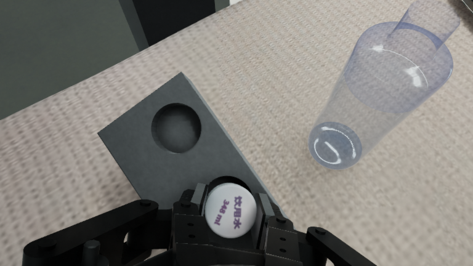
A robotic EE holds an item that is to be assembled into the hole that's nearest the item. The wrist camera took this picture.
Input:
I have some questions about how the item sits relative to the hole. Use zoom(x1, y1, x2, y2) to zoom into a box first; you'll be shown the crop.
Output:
zoom(170, 140, 280, 250)
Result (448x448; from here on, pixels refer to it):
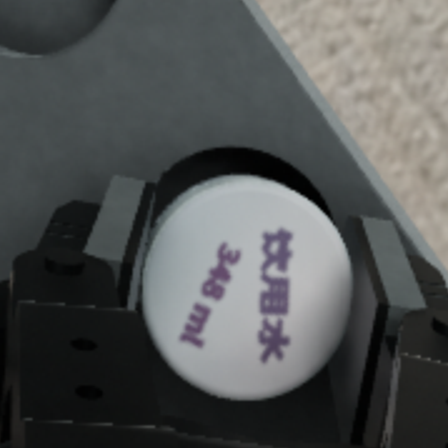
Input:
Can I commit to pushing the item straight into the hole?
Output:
No. Swing the item's rear end 8° to the left and 8° toward the bottom of the picture, pivoting on its leading end. Move the item 1.7 mm to the left and 2.1 mm toward the top of the picture. Then slide it straight in.
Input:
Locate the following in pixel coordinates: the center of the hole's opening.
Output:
(232, 253)
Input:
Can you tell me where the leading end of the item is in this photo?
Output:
(239, 276)
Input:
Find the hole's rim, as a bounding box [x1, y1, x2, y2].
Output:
[127, 146, 339, 361]
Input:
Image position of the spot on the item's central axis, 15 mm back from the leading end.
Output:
(244, 283)
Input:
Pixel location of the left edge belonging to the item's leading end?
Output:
(138, 275)
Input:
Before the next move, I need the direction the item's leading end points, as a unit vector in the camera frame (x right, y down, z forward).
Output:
[-0.07, 0.18, 0.98]
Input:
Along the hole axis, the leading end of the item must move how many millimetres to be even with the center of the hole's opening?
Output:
Can't tell exactly when looking along the axis: probably 3 to 24 mm. A look from the side would help.
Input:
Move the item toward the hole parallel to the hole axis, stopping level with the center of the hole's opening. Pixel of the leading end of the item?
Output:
(243, 267)
